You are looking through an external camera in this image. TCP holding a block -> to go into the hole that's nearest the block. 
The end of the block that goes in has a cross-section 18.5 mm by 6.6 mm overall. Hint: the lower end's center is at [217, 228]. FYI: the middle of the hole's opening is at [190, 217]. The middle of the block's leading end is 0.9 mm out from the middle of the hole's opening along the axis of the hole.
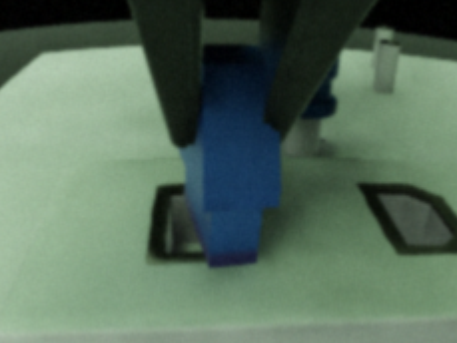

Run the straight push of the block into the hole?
No. Tilt the block's top 3° left and 3° away from the camera, pivoting on its lower end. Turn it 11° clockwise, as seen from its top. Move the block 4.0 mm left and 4.8 mm away from the camera. Then push it straight in.
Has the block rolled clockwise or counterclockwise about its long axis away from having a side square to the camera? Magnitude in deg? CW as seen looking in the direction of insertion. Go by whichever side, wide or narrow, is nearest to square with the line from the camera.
Counterclockwise, 15°
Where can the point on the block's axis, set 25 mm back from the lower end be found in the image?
[230, 60]
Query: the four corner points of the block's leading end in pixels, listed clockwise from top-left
[184, 198], [224, 195], [256, 263], [209, 268]
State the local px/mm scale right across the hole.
6.5
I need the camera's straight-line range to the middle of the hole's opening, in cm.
8.2 cm
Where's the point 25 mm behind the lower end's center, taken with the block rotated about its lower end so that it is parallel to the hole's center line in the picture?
[220, 58]
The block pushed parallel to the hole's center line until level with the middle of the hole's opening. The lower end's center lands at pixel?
[217, 233]
